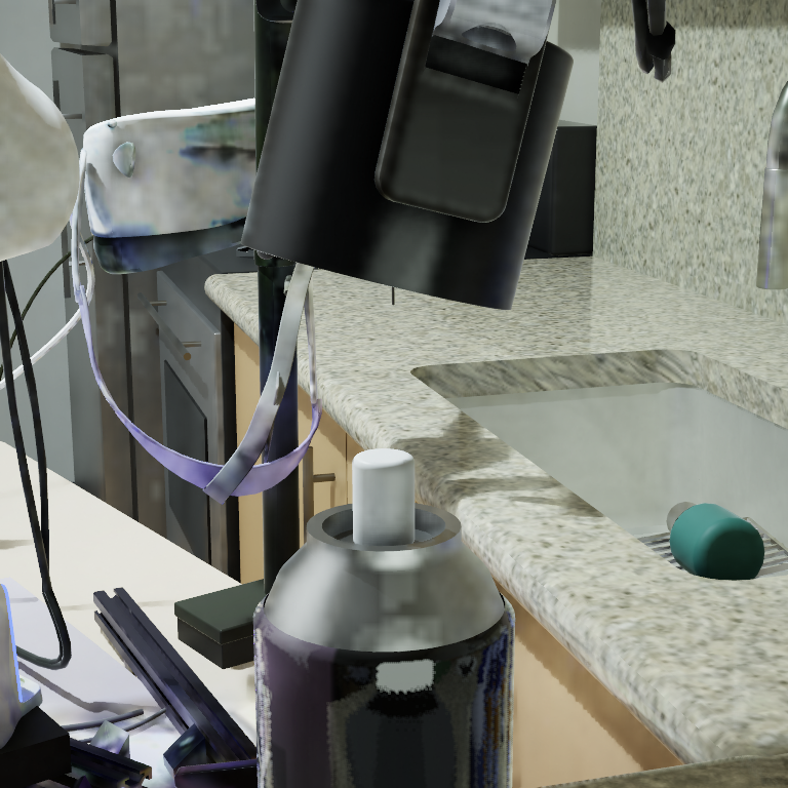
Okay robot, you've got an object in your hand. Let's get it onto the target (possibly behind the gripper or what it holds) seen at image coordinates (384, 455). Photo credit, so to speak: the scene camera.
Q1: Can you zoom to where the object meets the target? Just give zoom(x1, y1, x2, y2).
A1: zoom(170, 100, 620, 550)
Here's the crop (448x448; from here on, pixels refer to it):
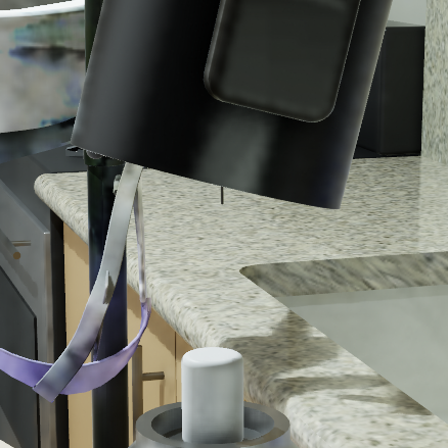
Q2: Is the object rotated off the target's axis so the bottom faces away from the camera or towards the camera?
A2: towards
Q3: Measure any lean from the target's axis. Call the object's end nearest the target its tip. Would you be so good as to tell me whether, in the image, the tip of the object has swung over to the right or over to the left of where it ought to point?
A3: It has swung 14° over to the left.
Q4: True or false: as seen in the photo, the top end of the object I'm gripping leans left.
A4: False
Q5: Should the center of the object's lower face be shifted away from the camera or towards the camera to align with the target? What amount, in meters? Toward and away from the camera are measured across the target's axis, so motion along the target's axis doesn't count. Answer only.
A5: away, 0.0008 m
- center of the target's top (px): (213,354)
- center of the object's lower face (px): (205,176)
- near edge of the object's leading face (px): (209,184)
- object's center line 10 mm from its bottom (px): (218,124)
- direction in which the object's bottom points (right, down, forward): [-0.24, 0.96, 0.12]
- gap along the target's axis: 0.0346 m
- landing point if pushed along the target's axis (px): (205,355)
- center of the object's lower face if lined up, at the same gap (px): (212,175)
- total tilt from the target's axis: 16°
